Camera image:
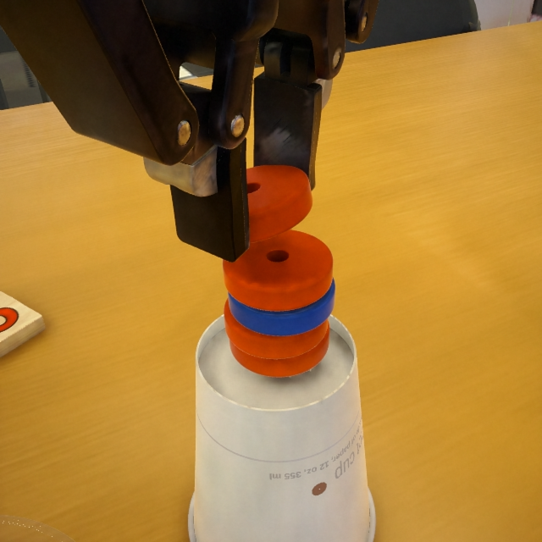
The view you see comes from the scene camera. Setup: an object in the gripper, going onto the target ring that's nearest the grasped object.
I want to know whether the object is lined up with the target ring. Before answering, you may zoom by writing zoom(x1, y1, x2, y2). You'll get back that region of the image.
zoom(130, 90, 430, 390)
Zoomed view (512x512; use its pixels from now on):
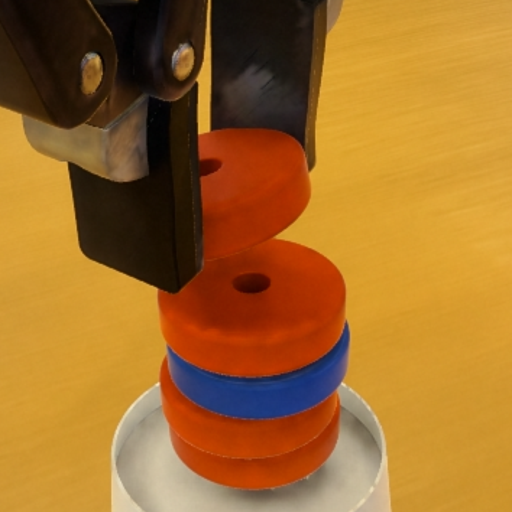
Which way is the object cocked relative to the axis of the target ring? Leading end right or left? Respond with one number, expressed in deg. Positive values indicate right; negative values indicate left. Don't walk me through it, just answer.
12
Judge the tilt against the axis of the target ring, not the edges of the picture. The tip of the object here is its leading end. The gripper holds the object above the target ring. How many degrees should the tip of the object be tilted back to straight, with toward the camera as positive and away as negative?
-3°
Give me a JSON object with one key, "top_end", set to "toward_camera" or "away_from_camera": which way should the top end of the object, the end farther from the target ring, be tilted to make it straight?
{"top_end": "toward_camera"}
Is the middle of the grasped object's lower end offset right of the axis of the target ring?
no
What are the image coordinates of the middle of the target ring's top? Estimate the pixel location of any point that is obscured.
(251, 281)
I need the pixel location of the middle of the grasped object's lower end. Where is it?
(215, 215)
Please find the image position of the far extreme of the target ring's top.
(247, 233)
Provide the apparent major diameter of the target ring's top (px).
187 px
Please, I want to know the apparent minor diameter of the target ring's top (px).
102 px
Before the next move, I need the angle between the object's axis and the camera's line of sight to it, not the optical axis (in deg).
65°
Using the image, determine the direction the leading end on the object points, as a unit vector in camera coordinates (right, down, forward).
[0.23, 0.82, 0.52]
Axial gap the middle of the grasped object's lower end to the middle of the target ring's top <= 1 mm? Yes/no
no
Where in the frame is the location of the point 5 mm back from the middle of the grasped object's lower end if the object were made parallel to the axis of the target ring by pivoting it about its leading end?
(214, 191)
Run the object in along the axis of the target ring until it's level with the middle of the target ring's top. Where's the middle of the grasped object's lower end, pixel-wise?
(218, 283)
